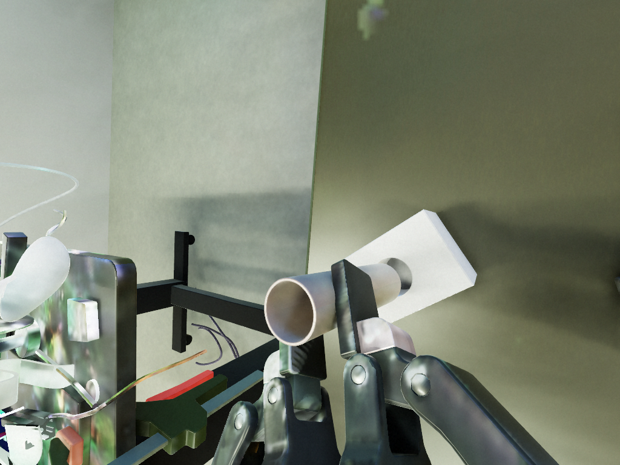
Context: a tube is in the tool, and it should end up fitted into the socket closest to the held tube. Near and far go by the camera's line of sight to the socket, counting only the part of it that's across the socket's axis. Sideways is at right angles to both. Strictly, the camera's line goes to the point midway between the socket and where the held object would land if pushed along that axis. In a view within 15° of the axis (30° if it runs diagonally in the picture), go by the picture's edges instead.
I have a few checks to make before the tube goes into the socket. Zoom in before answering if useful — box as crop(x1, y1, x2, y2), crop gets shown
crop(300, 230, 470, 400)
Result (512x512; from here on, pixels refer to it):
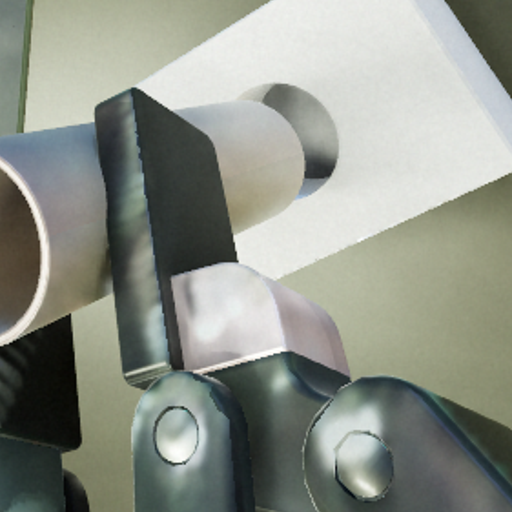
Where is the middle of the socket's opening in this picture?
(277, 141)
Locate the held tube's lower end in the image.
(245, 160)
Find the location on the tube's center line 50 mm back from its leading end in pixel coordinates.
(124, 197)
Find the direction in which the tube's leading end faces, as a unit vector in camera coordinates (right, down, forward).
[0.58, 0.03, 0.82]
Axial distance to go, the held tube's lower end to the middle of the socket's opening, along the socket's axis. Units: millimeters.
18.5 mm
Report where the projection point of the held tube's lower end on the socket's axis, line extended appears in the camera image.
(252, 154)
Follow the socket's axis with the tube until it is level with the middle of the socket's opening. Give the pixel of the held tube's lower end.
(271, 146)
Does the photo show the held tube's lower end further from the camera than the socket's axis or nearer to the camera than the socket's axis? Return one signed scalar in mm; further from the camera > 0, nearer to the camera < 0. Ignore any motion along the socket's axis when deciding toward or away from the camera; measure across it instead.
1.8
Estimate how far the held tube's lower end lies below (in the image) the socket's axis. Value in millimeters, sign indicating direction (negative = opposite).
0.4
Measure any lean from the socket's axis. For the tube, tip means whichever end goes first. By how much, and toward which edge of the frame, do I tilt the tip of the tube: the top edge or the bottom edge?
4° toward the top edge
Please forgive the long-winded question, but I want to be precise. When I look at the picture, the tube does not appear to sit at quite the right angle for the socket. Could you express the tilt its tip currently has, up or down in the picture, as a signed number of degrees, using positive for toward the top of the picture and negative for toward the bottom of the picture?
-4°
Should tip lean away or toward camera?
away
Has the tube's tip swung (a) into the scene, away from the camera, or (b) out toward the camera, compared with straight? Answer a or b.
b
